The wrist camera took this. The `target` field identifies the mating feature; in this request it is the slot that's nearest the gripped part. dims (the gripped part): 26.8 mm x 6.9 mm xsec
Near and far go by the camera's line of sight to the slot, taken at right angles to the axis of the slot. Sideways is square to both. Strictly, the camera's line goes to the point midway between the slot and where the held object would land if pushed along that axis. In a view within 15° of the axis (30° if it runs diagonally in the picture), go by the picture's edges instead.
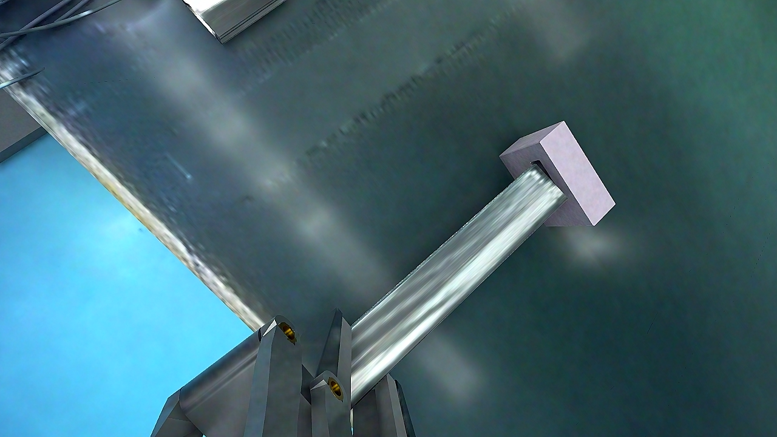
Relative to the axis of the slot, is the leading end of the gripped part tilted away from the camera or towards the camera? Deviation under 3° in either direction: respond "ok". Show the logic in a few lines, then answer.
Leading end at [548, 182]
50 mm back along its center line: [489, 237]
If it were straight, that would be at [488, 237]
The difference has a component of 0.6 px towards the camera
At about 0.79 px/mm, that's 0.6 / 0.79 = 0.8 mm
Its rear end leans asin(0.8 / 50) = 1° that way, so its leading end points away from the camera
So: ok
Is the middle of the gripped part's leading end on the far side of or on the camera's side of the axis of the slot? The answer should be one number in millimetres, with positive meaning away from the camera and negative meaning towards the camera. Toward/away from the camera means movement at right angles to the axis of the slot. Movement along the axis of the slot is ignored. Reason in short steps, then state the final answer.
Leading end at [548, 182], slot at [546, 180]
Gap along the axis ≈ 3.1 mm
Pushed straight in, it lands at [551, 179]
Its miss has a component of 3.8 px towards the camera
Scale that way ≈ 1.14 px/mm
Offset = 3.8 / 1.14 = 3.3 mm
So: -3.3
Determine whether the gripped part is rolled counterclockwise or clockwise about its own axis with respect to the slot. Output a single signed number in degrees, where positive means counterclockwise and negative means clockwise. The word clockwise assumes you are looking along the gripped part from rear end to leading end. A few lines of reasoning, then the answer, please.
Across its leading end, its midline runs from [532, 165] to [564, 200]
Matched to the slot, that would run from [535, 163] to [560, 201]
So it's rolled about 14° counterclockwise
So: 14
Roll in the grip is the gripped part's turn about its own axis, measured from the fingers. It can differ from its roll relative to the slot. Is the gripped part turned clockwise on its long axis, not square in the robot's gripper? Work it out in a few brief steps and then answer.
Across its leading end, its midline runs from [532, 165] to [564, 200]
Square in the fingers, that would run from [535, 163] to [560, 201]
So it's rolled about 13° counterclockwise
So: No
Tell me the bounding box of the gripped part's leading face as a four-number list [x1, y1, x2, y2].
[528, 163, 568, 202]
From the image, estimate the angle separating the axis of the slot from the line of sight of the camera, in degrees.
53°
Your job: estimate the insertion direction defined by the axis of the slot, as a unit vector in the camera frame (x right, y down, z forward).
[0.75, -0.61, 0.24]
